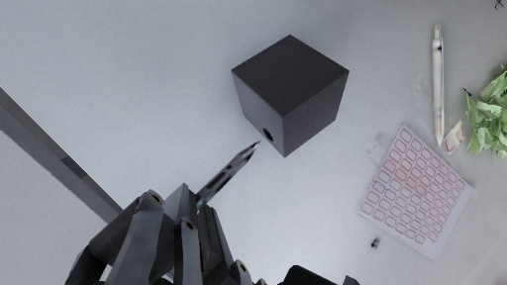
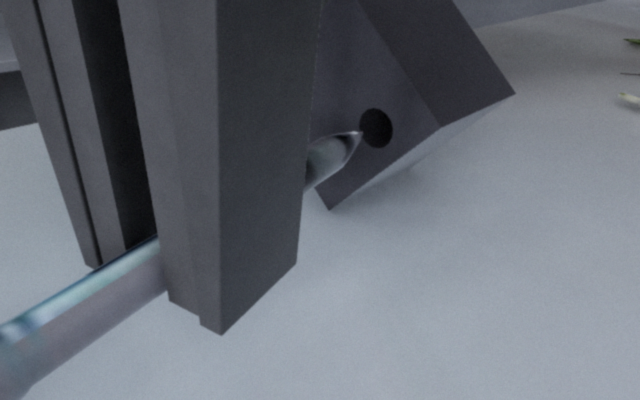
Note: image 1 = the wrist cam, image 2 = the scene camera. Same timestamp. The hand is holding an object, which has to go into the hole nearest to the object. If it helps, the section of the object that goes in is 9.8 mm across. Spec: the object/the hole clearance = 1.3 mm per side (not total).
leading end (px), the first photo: (260, 140)
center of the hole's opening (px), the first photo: (268, 134)
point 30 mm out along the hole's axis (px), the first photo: (235, 157)
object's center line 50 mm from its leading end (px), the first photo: (211, 187)
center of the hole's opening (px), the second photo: (375, 128)
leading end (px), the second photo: (362, 133)
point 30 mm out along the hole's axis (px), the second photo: (310, 153)
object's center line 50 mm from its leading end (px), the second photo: (259, 198)
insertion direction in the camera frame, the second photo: [0.65, -0.32, 0.69]
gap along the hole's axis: 7.3 mm
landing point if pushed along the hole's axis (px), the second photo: (376, 127)
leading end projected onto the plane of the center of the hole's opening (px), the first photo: (268, 134)

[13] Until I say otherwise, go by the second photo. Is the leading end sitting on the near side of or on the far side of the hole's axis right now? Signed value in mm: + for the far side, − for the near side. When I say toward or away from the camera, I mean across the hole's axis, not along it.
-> -0.3

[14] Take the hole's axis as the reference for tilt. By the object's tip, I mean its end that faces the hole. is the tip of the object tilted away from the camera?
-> yes

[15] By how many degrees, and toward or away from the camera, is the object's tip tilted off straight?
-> 8 degrees, away from the camera.

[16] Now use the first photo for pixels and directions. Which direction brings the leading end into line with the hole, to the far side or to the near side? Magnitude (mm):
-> far side, 0.2 mm

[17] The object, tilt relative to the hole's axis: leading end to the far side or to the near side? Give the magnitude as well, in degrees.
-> near side, 4 degrees
